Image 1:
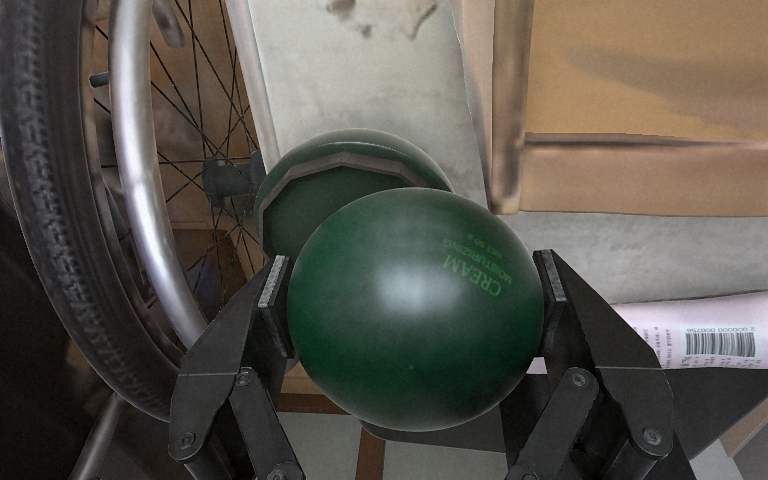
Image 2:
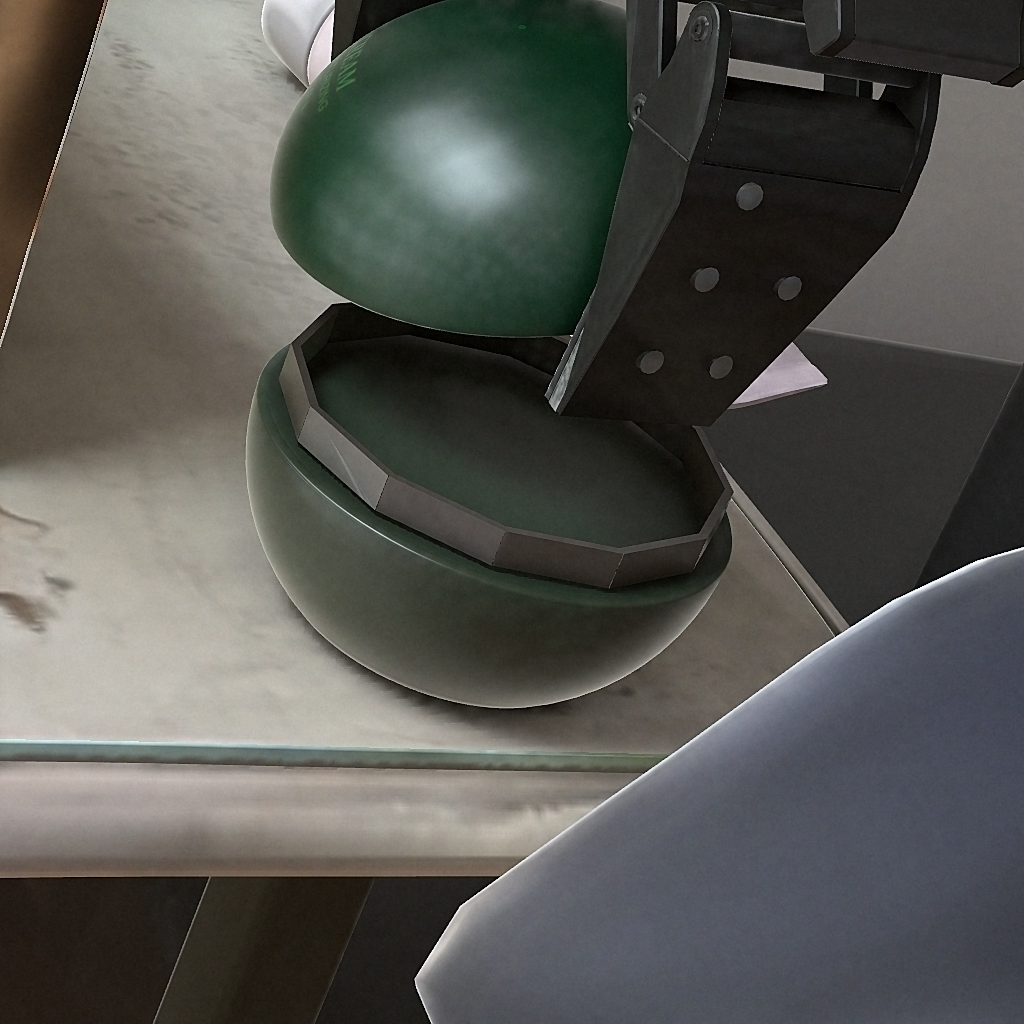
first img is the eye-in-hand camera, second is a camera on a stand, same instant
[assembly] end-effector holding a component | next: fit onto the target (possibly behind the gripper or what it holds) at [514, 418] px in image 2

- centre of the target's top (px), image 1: [355, 248]
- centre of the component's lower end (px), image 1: [412, 309]
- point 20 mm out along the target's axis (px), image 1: [347, 290]
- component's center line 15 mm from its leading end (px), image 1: [412, 335]
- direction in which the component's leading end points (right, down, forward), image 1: [0.08, -0.33, 0.94]
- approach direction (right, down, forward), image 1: [0.08, -0.65, 0.76]
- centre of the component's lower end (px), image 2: [521, 200]
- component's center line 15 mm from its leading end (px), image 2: [521, 113]
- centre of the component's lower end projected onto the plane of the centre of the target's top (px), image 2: [465, 345]
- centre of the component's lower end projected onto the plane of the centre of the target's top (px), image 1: [414, 252]

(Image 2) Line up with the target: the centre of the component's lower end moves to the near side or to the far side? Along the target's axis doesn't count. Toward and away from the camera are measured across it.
near side

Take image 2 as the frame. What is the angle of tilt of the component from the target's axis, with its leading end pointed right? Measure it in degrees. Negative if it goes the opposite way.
+18

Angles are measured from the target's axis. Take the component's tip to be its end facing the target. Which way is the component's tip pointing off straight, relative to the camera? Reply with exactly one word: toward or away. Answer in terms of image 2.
away

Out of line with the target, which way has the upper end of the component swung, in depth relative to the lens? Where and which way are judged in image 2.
Toward the lens

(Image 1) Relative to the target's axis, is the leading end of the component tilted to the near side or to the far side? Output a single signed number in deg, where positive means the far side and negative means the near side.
+21

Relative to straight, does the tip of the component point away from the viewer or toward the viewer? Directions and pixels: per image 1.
away
